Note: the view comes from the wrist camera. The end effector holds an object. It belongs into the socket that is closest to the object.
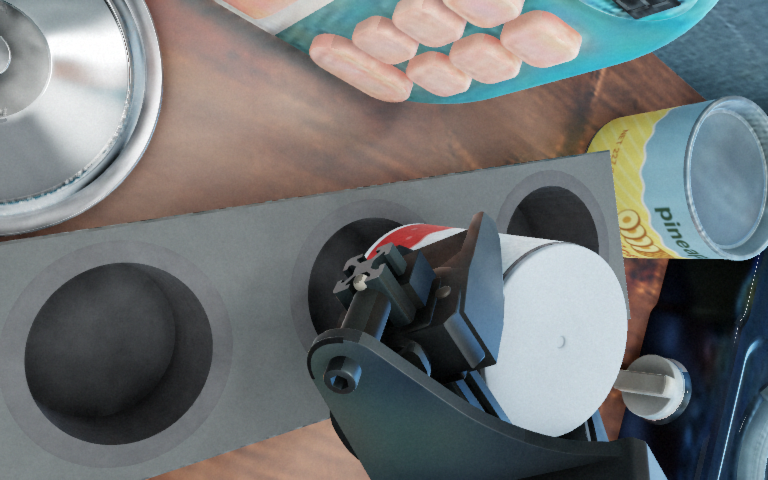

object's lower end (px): (412, 298)
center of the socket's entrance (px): (376, 292)
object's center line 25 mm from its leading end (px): (465, 313)
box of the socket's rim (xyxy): [308, 217, 437, 368]
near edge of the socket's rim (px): (308, 285)
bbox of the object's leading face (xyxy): [346, 223, 471, 371]
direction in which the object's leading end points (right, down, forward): [-0.53, -0.10, 0.85]
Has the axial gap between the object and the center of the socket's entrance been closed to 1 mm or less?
no
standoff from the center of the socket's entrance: 13.5 mm
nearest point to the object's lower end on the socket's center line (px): (399, 295)
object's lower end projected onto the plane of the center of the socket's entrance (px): (388, 295)
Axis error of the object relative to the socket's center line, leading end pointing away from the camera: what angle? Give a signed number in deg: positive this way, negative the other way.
-1.1
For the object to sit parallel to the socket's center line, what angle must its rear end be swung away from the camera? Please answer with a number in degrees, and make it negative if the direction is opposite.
-1.1
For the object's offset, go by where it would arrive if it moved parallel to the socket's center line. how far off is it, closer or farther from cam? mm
farther, 4.5 mm
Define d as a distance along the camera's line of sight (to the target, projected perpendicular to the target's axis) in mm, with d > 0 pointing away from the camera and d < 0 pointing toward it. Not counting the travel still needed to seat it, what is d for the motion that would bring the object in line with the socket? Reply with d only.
-4.5
